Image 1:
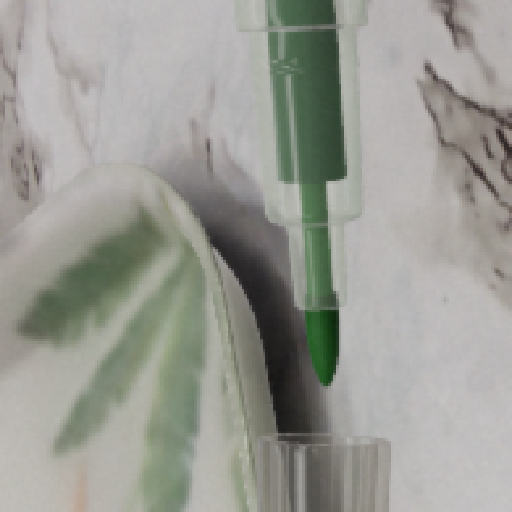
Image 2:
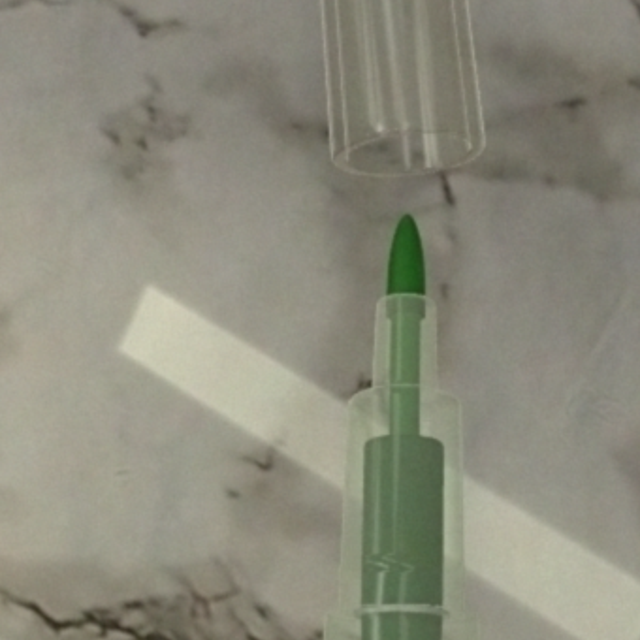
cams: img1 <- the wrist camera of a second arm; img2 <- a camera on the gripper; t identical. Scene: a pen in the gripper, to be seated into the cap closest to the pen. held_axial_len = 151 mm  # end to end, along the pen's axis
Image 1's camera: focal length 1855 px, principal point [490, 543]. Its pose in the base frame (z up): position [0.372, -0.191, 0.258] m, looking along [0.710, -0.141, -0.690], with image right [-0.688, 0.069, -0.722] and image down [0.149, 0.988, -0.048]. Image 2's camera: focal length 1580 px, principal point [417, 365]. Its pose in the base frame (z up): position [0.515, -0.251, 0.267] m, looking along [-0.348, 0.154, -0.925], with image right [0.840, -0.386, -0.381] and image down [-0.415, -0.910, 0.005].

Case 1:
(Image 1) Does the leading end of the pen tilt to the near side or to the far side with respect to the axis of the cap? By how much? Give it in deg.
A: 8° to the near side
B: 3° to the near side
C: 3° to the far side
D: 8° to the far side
D
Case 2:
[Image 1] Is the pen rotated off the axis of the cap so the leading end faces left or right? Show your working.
Leading end at [326, 387]
20 mm back along its center line: [308, 124]
If it were straight, that would be at [333, 125]
The difference has a component of 24.8 px left
At about 13.27 px/mm, that's 24.8 / 13.27 = 1.9 mm
Its rear end leans asin(1.9 / 20) = 5° that way, so its leading end points right
Answer: right
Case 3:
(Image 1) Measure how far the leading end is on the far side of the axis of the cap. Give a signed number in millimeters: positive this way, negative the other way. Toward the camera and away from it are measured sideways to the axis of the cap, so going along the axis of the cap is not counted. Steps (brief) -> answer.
Image 1: leading end at [326, 387], cap at [324, 440]
Image 2: leading end at [407, 213], cap at [408, 154]
Let g be the gap along the axis, d the offset away from image 1's camera, and s the offset to the right in image 1
s ≈ 0.0 mm
In image 1 it looks 4.1 mm out along the axis: 1.0 g + 0.08 d = 4.1
In image 2 it looks -0.5 mm across the axis (right is positive): 0.96 d - 0.28 s = -0.5
Solving: g = 4.1 mm, d = -0.5 mm
Answer: -0.5
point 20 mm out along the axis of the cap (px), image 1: [331, 181]
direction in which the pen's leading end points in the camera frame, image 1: [0.04, 0.96, 0.28]
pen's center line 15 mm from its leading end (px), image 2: [404, 429]
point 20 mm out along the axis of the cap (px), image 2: [437, 445]
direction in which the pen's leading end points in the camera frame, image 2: [0.01, -0.96, 0.28]
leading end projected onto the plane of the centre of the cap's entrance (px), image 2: [401, 154]
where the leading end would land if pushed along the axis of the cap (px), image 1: [325, 440]
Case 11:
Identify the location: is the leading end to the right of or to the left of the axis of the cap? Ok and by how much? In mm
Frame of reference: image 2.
0.5 mm left
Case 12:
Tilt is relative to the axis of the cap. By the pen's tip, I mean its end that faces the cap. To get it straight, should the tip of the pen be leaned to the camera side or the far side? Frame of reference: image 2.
Lean it 7° to the camera side.
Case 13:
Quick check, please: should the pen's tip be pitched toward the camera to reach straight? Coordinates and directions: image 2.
Yes
